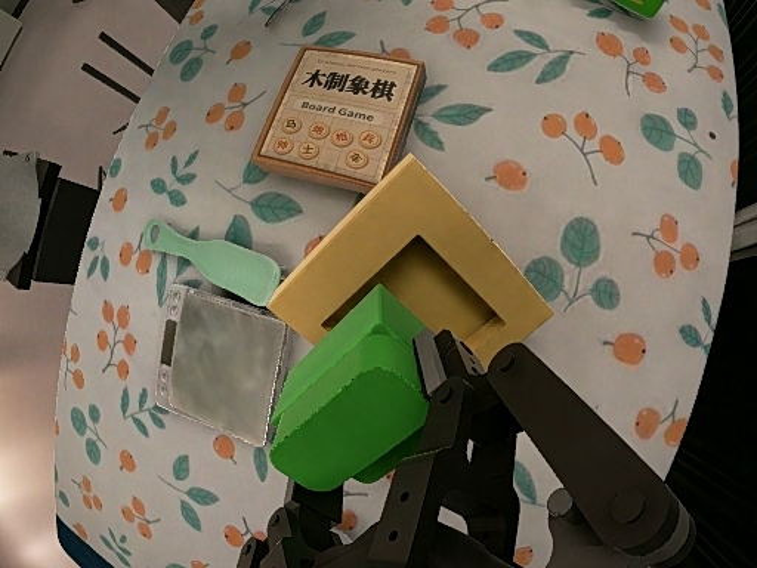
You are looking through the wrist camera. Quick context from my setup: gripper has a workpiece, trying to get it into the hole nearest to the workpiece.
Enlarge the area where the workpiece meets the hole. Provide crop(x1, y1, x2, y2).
crop(180, 150, 580, 550)
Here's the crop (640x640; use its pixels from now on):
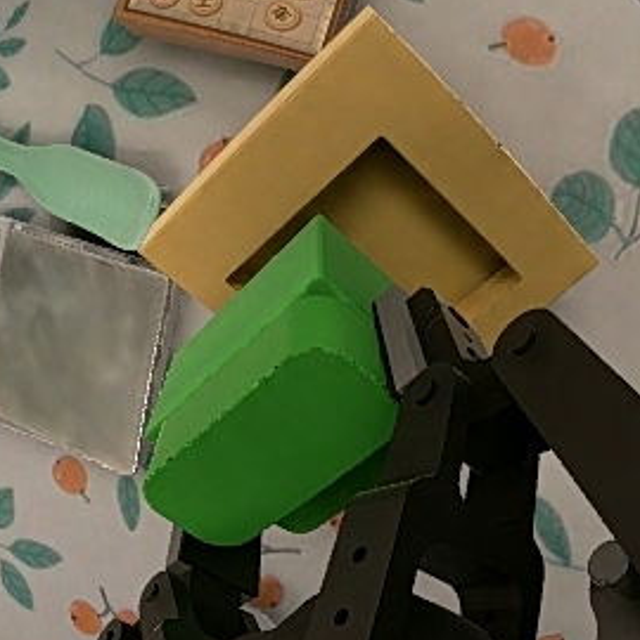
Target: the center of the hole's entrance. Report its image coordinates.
(376, 280)
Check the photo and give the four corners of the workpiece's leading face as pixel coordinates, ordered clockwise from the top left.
(172, 356), (319, 212), (472, 351), (325, 468)
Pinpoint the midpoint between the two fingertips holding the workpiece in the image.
(311, 408)
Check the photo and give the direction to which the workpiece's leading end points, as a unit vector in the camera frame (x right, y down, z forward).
[0.00, -0.32, 0.95]
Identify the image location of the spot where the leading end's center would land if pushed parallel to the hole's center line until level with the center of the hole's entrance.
(322, 317)
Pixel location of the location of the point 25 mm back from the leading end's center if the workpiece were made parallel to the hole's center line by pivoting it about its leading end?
(322, 416)
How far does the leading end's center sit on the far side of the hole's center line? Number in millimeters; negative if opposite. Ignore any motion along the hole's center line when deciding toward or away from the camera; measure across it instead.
12.2
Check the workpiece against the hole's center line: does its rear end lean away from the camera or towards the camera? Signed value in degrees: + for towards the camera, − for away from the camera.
7
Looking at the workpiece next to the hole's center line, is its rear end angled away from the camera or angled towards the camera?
towards
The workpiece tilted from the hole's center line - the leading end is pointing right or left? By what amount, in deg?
1° left
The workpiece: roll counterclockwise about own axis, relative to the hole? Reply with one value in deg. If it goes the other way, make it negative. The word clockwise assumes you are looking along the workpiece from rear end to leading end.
1
